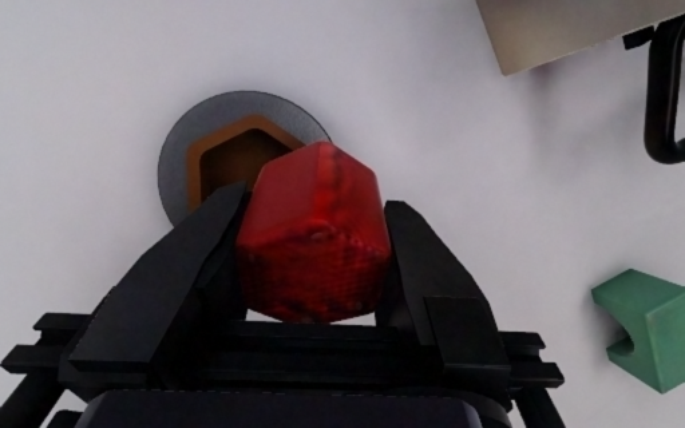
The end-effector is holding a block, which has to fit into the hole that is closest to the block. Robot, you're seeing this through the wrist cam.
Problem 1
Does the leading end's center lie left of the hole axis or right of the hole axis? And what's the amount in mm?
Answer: 24.7 mm right
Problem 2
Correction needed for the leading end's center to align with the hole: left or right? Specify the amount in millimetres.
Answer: 24.7 mm left
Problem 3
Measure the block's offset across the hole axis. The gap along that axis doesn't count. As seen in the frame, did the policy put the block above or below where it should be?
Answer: Below
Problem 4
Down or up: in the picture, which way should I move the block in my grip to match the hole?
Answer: up
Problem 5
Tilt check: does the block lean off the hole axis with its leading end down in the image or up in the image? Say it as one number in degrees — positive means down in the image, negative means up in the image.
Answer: -26
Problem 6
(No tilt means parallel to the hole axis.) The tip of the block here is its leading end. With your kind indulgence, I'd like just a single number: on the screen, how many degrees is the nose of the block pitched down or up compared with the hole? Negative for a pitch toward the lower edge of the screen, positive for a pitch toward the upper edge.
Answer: +26°
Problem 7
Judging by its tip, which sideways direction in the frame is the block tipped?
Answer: Right
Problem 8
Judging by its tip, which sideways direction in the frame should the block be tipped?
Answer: Left
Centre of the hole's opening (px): [254, 186]
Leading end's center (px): [319, 194]
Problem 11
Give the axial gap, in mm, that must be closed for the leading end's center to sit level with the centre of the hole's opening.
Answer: Unclear from nearly end-on: roughly 8 to 21 mm. A side view would settle it.
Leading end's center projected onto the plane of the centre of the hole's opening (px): [316, 189]
